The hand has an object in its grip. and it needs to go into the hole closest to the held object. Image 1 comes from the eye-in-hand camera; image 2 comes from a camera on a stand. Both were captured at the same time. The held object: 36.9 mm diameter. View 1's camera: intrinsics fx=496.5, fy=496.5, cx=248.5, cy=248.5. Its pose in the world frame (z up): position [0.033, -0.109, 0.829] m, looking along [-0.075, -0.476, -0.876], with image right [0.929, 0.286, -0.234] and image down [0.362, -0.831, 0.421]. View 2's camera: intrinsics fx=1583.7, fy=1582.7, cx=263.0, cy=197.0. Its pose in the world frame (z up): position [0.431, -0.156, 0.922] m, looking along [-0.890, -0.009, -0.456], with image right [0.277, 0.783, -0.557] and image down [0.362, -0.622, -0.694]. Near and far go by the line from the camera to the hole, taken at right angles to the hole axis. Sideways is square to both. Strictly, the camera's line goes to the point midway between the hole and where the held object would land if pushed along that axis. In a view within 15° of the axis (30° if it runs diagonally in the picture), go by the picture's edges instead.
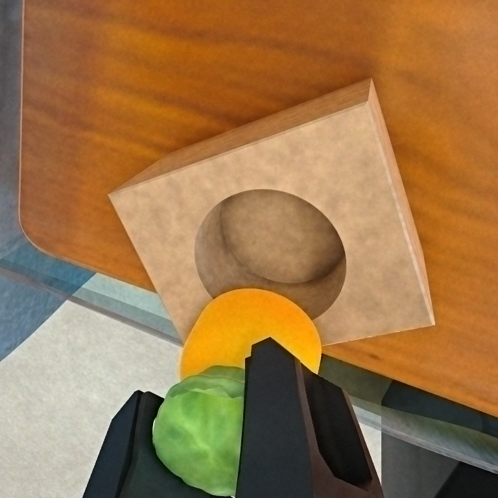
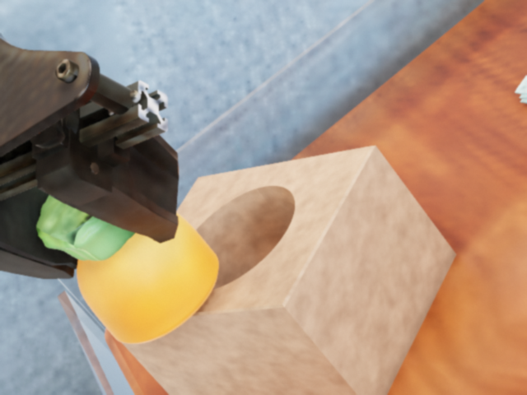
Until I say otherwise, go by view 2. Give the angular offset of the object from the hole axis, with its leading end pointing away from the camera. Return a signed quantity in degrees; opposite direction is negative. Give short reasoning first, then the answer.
Leading end at [167, 298]
20 mm back along its center line: [126, 249]
If it were straight, that would be at [125, 250]
The difference has a component of 0.1 px further from the camera
At about 1.55 px/mm, that's 0.1 / 1.55 = 0.1 mm
Its rear end leans asin(0.1 / 20) = 0° that way
=> 0
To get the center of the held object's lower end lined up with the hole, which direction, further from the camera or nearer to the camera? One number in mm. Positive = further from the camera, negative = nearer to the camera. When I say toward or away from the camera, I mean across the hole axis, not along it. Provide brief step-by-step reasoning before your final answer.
View 2: leading end at [167, 298], hole at [234, 237]
View 1: leading end at [258, 341], hole at [267, 263]
Let g be the gap along the axis, d the offset away from view 2's camera, and s the offset to the right in view 2
s ≈ -25.6 mm
In view 2 it looks -1.3 mm out along the axis: 0.89 g + 0.46 d + 0.01 s = -1.3
In view 1 it looks 6.9 mm across the axis (right is positive): -0.99 d - 0.14 s = 6.9
Solving: g = 0.6 mm, d = -3.3 mm
=> 3.3
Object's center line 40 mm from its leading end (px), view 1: [219, 444]
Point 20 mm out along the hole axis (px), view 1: [250, 301]
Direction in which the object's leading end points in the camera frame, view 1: [0.23, -0.40, 0.89]
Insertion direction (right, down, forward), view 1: [0.23, -0.42, 0.88]
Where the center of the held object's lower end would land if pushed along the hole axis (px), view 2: [169, 300]
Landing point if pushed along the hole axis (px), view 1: [258, 340]
